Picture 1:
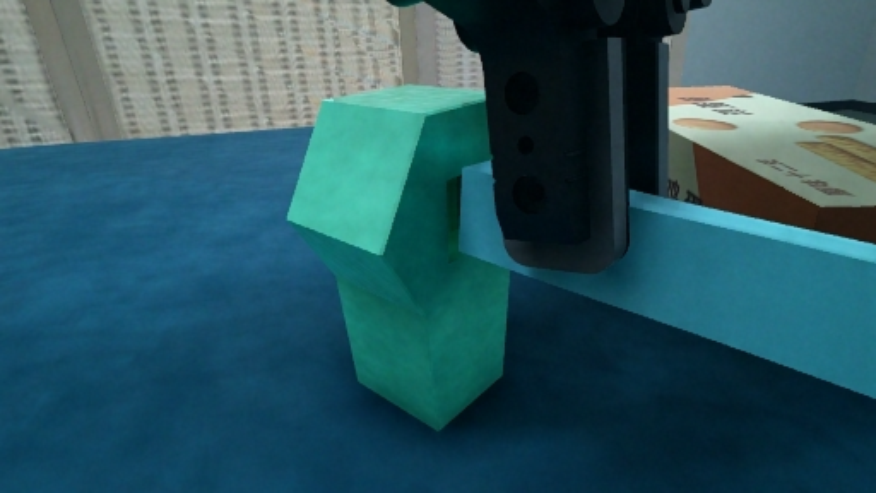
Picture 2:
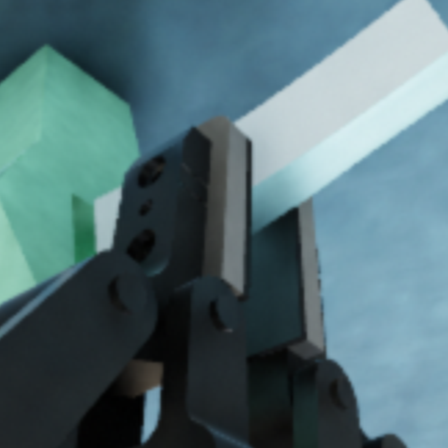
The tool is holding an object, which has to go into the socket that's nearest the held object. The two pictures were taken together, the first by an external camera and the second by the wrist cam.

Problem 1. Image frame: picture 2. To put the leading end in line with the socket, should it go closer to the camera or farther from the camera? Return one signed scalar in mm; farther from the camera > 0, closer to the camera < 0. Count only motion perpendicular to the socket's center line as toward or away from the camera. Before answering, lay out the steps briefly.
Picture 2: leading end at [124, 252], socket at [104, 247]
Picture 1: leading end at [483, 202], socket at [471, 212]
Let g be the gap along the axis, d the offset away from picture 2's camera, and s the offset downward in picture 2
s ≈ 3.2 mm
In picture 2 it looks 2.6 mm out along the axis: 0.86 g + 0.52 d - 0.01 s = 2.6
In picture 1 it looks -2.8 mm across the axis (down is positive): 0.96 d - 0.28 s = -2.8
Solving: g = 4.3 mm, d = -2.0 mm
Answer: 2.0
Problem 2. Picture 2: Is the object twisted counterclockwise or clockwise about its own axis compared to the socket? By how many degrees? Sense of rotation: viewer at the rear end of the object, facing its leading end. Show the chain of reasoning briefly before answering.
Across its leading end, its midline runs from [95, 233] to [152, 270]
Matched to the socket, that would run from [95, 235] to [151, 268]
So it's rolled about 4° clockwise
Answer: 4° clockwise
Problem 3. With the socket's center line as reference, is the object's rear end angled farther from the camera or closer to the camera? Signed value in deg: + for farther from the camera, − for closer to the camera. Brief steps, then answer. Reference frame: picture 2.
If it were straight, the object would be seen about 60° from end-on
It's seen about 62° from end-on
Its rear end leans 62 - 60 = 2° farther from the camera, so its leading end points closer to the camera
Answer: 2
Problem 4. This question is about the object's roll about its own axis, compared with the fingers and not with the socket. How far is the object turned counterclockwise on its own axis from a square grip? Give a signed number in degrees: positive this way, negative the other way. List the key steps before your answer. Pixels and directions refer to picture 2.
Across its leading end, its midline runs from [95, 233] to [152, 270]
Square in the fingers, that would run from [95, 232] to [152, 271]
So it's rolled about 2° counterclockwise
Answer: 2
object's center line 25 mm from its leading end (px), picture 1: [583, 231]
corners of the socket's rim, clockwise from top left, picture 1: [446, 180], [493, 162], [492, 239], [448, 263]
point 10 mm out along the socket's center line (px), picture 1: [506, 221]
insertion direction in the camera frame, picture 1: [-0.75, -0.25, 0.61]
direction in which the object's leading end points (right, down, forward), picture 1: [-0.74, -0.28, 0.61]
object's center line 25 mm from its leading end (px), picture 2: [219, 184]
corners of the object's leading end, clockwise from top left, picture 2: [94, 200], [148, 237], [155, 306], [97, 270]
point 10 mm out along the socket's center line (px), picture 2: [140, 221]
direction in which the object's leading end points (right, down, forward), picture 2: [-0.77, 0.57, 0.29]
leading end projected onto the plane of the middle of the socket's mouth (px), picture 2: [109, 263]
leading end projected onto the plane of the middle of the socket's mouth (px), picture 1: [468, 199]
